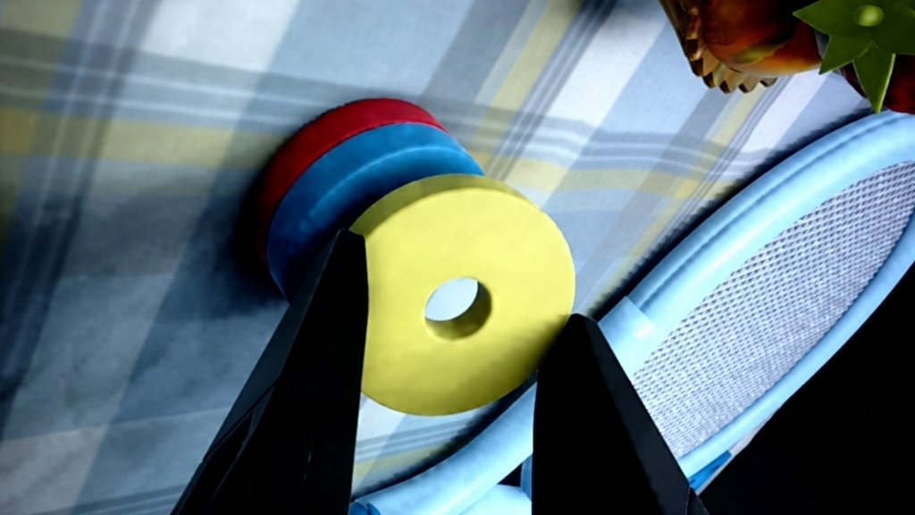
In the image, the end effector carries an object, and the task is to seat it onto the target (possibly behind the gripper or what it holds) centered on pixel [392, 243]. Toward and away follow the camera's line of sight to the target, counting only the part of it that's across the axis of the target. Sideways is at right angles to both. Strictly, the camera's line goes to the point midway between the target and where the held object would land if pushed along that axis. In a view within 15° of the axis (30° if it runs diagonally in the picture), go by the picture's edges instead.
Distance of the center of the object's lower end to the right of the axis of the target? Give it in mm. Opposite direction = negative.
2.4

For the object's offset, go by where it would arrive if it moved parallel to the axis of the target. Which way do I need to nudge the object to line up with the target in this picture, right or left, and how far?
Left, 2.4 mm

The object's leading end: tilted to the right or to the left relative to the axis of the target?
Right

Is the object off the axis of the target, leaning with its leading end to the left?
No

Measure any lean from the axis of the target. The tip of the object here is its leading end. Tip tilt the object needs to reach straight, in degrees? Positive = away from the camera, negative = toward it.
-26°

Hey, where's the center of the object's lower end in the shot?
(444, 289)

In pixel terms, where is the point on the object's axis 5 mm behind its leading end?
(453, 302)

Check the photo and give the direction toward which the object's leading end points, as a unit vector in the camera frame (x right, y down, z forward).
[-0.31, -0.41, 0.86]

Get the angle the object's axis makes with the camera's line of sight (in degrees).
33 degrees

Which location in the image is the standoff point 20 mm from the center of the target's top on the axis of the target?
(448, 316)

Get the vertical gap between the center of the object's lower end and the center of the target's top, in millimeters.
14.8 mm

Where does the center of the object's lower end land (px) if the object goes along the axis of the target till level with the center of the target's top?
(403, 237)

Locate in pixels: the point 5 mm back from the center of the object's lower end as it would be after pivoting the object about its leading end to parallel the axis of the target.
(459, 308)
